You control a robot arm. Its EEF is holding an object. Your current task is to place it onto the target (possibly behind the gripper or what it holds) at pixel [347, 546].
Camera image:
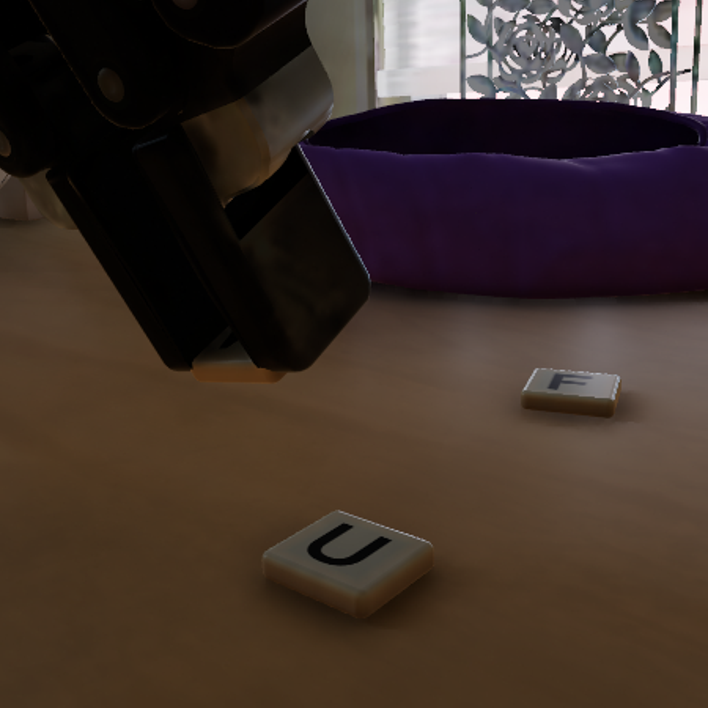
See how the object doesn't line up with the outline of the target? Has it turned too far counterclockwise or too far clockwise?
clockwise

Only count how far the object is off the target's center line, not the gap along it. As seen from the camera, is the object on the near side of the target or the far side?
far

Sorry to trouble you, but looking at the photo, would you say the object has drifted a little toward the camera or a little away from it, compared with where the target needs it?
away

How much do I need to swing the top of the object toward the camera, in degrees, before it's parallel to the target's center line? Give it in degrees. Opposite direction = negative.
-9

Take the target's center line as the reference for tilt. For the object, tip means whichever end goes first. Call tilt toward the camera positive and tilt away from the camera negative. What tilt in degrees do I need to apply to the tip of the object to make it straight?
+9°

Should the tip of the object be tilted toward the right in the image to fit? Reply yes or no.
no

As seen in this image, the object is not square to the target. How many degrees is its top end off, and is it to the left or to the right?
23 degrees, to the left

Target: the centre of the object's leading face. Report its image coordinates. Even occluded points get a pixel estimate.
[272, 348]

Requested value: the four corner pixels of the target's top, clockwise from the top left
[257, 552], [336, 506], [438, 541], [362, 596]

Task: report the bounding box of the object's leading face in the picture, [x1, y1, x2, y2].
[194, 310, 352, 386]

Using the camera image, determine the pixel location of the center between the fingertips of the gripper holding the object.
[270, 335]

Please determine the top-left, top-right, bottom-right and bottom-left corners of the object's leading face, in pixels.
[194, 384], [267, 315], [352, 310], [277, 386]

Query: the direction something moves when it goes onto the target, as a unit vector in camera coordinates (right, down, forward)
[0.06, 0.98, 0.18]

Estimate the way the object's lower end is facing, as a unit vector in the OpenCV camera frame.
[0.46, 0.85, 0.27]

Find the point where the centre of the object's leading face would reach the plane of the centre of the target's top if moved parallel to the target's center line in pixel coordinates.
[280, 523]
